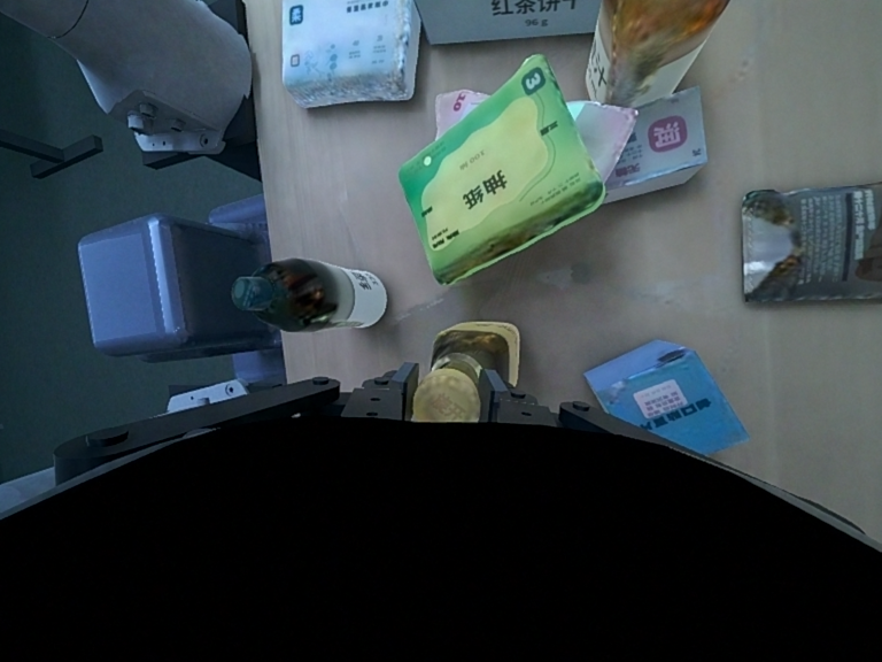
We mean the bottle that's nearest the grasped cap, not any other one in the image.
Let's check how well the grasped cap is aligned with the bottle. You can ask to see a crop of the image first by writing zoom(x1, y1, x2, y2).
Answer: zoom(390, 340, 520, 470)
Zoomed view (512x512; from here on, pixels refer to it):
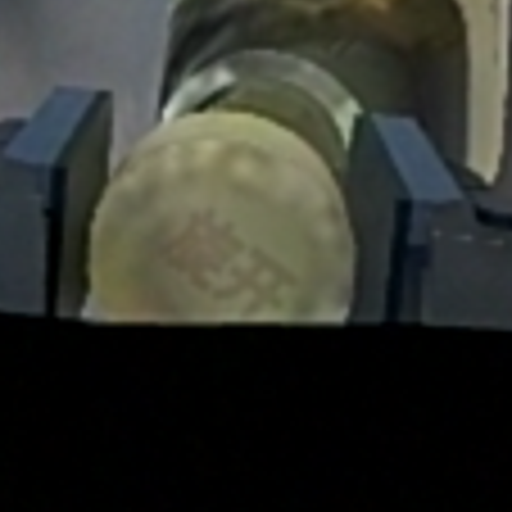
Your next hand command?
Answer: Tilt the grasped cap's back end 14° left and 3° up in the image, pivoting on its leading end. Shift the grasped cap 6.1 mm left and 2.9 mm down in the image. Then slide it straight on.
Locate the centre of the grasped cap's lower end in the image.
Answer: (221, 226)
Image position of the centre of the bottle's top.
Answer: (242, 182)
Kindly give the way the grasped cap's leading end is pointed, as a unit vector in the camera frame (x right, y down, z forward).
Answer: [0.06, -0.12, 0.99]
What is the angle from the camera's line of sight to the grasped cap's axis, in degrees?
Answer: 19°
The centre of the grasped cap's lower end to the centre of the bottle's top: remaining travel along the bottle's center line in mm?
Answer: 31.8 mm
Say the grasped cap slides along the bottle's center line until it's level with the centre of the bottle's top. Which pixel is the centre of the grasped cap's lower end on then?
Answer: (282, 165)
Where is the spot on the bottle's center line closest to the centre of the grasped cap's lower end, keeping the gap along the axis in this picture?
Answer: (174, 245)
